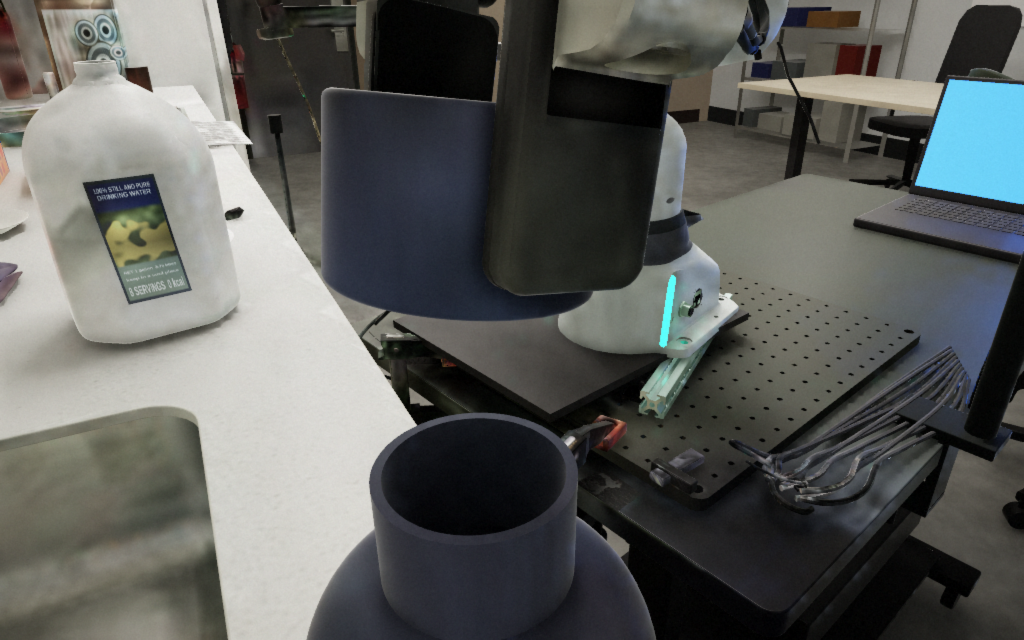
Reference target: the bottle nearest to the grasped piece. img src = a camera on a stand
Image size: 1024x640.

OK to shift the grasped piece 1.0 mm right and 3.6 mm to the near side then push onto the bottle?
No. Swing the grasped piece's tail end 6.2 deg left and 7.1 deg to the near side, pivoting on its bottom. Then make that move, and slide it straight on.
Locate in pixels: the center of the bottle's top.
x=474, y=469
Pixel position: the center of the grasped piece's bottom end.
x=459, y=281
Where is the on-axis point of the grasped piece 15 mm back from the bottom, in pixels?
x=465, y=185
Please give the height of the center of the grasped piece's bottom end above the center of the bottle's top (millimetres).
34.2
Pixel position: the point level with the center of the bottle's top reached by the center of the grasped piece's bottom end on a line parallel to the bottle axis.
x=467, y=457
